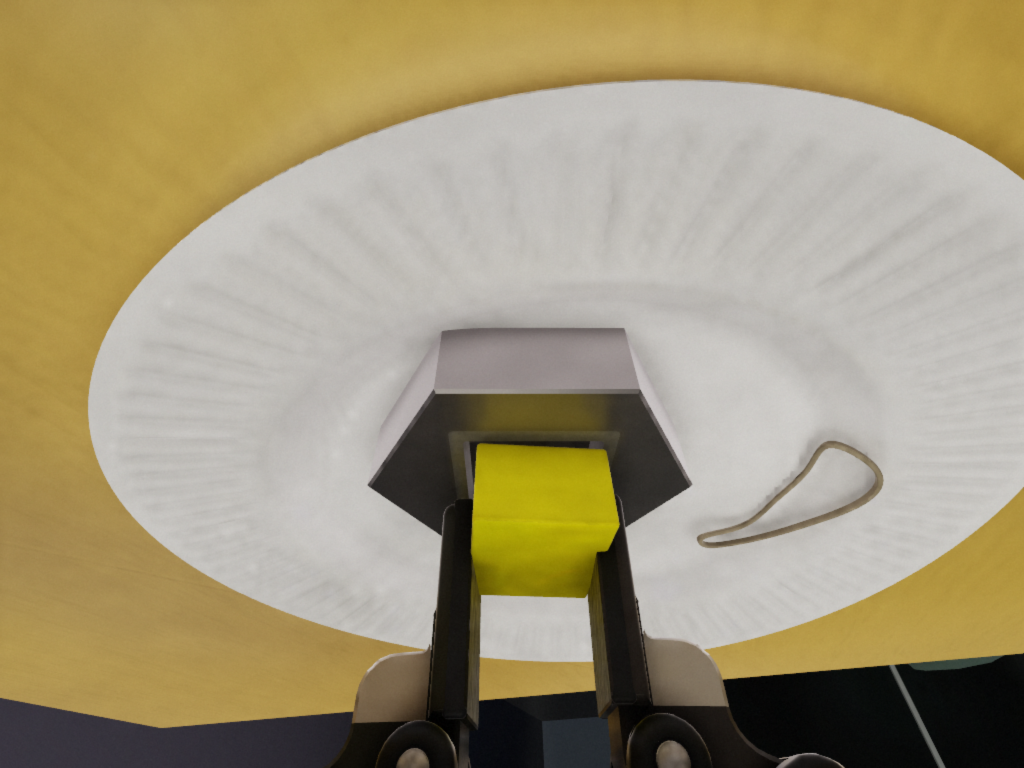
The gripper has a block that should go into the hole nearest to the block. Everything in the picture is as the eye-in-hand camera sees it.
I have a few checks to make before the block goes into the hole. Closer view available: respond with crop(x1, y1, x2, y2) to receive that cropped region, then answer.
crop(410, 390, 650, 630)
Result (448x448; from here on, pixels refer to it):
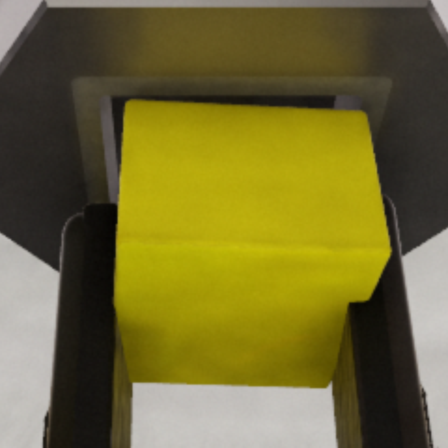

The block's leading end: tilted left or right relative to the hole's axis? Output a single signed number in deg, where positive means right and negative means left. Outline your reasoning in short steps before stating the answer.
Leading end at (230, 185)
10 mm back along its center line: (233, 262)
If it were straight, that would be at (233, 264)
The difference has a component of 0.2 px left
At about 8.97 px/mm, that's 0.2 / 8.97 = 0.0 mm
Its rear end leans asin(0.0 / 10) = 0° that way
Answer: 0

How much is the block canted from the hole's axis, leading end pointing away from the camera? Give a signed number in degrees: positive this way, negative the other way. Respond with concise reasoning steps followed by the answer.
If it were straight, the block would be seen about 59° from end-on
It's seen about 57° from end-on
Its rear end leans 59 - 57 = 2° closer to the camera, so its leading end points farther from the camera
Answer: 2

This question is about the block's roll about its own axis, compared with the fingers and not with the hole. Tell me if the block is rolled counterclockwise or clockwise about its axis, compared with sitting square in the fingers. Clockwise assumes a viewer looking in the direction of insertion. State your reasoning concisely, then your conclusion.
Across its leading end, its midline runs from (120, 181) to (338, 190)
Square in the fingers, that would run from (121, 188) to (340, 183)
So it's rolled about 7° clockwise
Answer: Clockwise

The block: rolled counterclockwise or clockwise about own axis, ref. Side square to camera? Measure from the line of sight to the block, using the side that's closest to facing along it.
Clockwise

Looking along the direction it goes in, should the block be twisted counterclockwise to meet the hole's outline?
Yes.

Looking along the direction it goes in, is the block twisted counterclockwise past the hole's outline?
No.

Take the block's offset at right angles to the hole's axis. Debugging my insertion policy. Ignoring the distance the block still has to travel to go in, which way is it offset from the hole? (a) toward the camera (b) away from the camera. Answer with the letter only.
a

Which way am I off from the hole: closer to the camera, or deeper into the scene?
Closer to the camera.

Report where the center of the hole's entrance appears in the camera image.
(225, 181)

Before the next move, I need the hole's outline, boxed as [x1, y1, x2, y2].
[98, 95, 363, 249]

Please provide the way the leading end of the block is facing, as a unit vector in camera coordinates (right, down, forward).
[0.00, -0.70, 0.71]

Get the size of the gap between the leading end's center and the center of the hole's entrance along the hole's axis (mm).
1.9

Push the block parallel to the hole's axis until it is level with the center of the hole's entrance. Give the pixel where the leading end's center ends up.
(229, 171)
